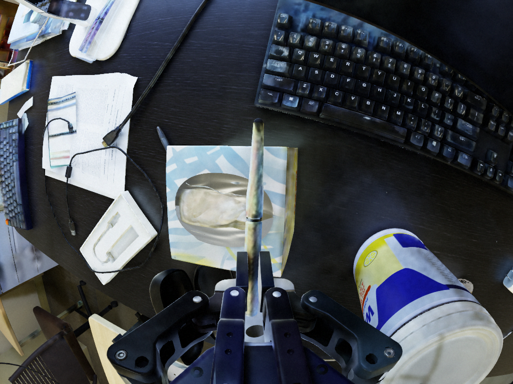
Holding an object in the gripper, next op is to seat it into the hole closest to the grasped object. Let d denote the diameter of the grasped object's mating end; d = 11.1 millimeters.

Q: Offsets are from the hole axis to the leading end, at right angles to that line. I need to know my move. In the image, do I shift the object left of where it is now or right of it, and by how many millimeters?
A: Right of it, 1.7 mm
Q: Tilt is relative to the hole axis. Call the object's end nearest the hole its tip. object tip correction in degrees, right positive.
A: 10
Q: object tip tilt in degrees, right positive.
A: -10
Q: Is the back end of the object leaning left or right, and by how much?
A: Right, 10°
